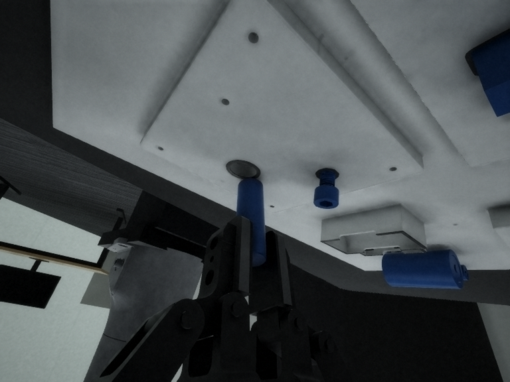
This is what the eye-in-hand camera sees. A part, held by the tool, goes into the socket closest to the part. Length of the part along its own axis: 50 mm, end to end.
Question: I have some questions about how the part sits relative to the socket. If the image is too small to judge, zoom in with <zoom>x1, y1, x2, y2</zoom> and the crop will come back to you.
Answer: <zoom>200, 140, 300, 240</zoom>
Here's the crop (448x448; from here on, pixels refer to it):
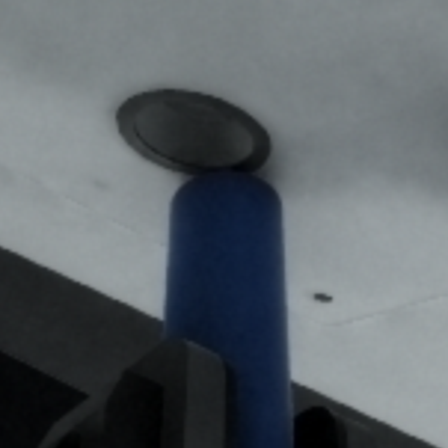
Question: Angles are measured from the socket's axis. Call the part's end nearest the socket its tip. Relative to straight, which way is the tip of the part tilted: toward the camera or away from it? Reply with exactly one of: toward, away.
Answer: away
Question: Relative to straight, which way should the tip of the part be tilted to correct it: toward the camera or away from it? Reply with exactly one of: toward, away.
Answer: toward
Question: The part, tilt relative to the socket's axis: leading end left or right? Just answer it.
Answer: Left
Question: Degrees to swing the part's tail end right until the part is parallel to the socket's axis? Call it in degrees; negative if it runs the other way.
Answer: -9
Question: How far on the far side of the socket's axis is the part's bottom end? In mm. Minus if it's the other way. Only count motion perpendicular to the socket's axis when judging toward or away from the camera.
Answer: 8.3
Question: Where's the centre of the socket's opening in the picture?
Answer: [193, 136]
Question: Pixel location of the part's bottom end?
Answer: [226, 208]
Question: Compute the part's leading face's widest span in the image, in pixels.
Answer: 113
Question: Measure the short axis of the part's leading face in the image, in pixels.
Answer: 78
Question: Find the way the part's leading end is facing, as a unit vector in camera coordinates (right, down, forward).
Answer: [-0.02, -0.73, 0.68]
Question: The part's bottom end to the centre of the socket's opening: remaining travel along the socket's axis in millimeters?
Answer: 5.2 mm
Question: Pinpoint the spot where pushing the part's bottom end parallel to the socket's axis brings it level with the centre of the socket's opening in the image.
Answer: [233, 176]
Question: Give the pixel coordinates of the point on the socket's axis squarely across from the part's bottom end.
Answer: [185, 169]
